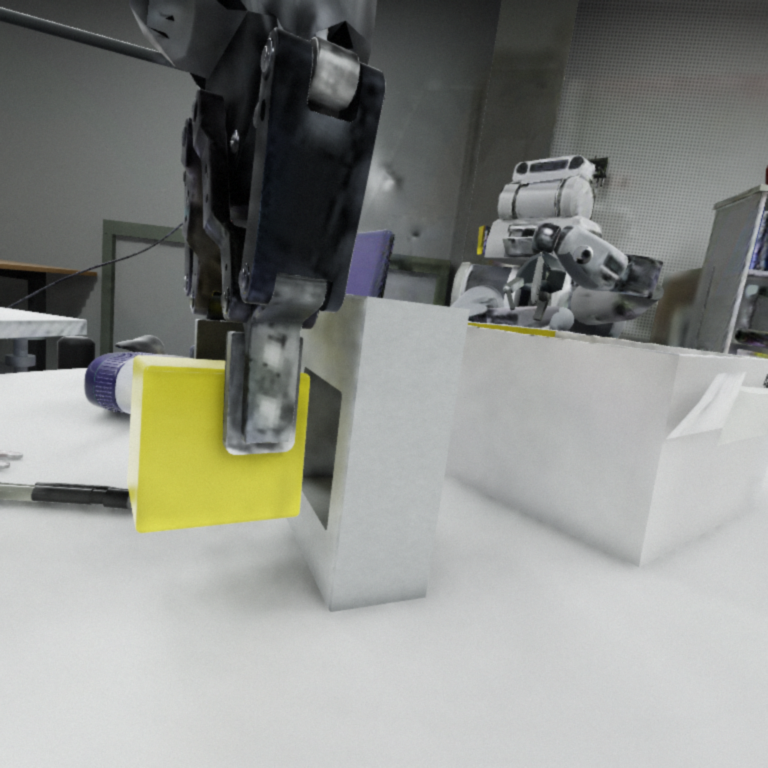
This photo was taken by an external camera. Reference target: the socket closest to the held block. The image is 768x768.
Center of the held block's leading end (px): [282, 432]
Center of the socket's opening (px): [314, 441]
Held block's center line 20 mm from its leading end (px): [228, 433]
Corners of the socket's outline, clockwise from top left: [304, 366], [342, 392], [326, 532], [293, 477]
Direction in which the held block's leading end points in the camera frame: [0.86, 0.04, 0.51]
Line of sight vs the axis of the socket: 73.8 degrees
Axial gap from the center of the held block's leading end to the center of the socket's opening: 12.9 mm
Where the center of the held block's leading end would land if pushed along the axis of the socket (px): [315, 432]
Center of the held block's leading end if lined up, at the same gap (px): [281, 441]

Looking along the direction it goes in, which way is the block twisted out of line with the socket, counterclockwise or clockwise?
It's twisted 5.8° counterclockwise out of line.

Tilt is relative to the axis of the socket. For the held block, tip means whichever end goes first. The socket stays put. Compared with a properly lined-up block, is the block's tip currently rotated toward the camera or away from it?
The tip is rotated 6.5° away from the camera.

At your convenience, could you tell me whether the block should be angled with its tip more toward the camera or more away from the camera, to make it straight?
Toward

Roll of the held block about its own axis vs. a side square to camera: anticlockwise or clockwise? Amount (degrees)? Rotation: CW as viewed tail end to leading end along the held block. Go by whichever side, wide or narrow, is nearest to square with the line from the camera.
Clockwise, 11.5 degrees

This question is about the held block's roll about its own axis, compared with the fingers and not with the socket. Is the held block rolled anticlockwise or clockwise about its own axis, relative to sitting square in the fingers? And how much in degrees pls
Anticlockwise, 3.2 degrees

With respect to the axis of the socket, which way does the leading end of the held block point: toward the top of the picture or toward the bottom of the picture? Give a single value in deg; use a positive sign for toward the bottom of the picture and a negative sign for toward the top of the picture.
-1.0

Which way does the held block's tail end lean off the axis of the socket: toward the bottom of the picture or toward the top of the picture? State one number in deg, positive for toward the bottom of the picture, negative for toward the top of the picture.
+1.0
